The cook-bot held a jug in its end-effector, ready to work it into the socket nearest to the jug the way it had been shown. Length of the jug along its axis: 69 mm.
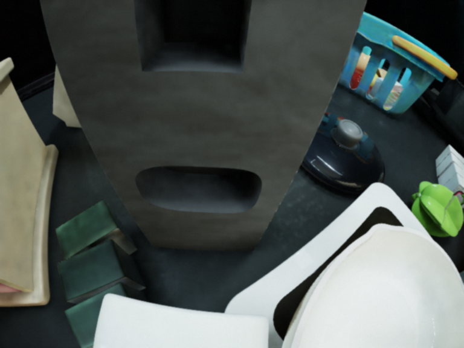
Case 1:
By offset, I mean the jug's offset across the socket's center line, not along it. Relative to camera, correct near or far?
Far
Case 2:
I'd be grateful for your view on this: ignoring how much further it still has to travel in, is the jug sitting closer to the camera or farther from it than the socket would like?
closer
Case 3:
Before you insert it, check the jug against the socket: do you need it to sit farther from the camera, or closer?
Farther
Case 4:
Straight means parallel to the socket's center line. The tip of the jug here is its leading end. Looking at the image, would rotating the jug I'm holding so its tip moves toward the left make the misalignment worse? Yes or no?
No
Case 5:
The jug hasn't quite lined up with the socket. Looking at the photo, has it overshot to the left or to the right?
It has overshot to the left.
